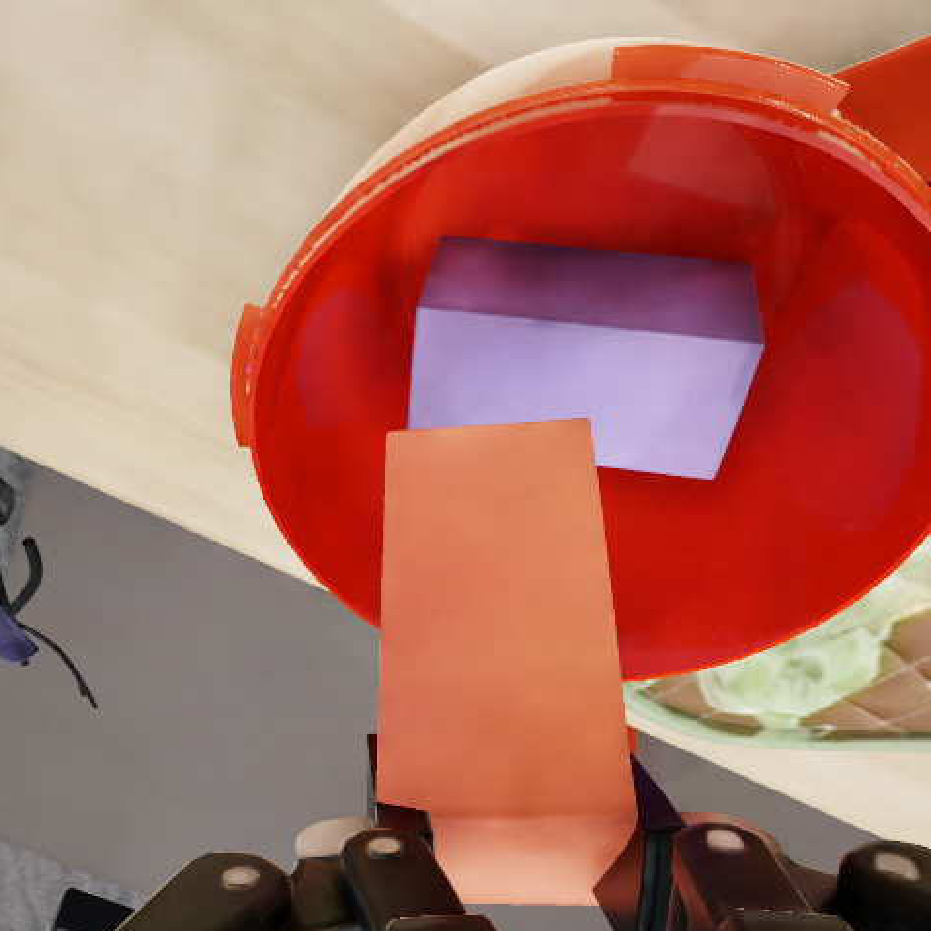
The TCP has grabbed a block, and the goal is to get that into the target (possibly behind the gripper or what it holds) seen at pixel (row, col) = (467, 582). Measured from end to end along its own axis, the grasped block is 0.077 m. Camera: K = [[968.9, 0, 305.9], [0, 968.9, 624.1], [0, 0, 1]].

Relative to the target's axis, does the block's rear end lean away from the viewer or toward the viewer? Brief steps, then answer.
Leading end at (487, 489)
50 mm back along its center line: (498, 712)
If it were straight, that would be at (467, 687)
The difference has a component of 27.1 px away from the viewer
At about 3.71 px/mm, that's 27.1 / 3.71 = 7.3 mm
Its rear end leans asin(7.3 / 50) = 8° that way, so its leading end points toward the viewer
Answer: away

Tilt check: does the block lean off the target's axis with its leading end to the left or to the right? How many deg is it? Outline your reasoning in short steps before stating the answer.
Leading end at (487, 489)
50 mm back along its center line: (498, 712)
If it were straight, that would be at (467, 687)
The difference has a component of 31.0 px to the right
At about 6.12 px/mm, that's 31.0 / 6.12 = 5.1 mm
Its rear end leans asin(5.1 / 50) = 6° that way, so its leading end points to the left
Answer: left, 6 degrees

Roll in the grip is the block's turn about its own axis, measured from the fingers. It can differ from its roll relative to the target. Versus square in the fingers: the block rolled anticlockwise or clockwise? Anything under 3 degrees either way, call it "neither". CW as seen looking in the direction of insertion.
anticlockwise

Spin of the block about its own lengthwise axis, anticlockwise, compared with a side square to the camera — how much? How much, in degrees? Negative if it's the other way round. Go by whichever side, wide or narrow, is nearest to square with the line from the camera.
-1
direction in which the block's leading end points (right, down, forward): [0.07, -0.83, 0.55]
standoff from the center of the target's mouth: 8.0 mm
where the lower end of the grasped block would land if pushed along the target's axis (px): (489, 463)
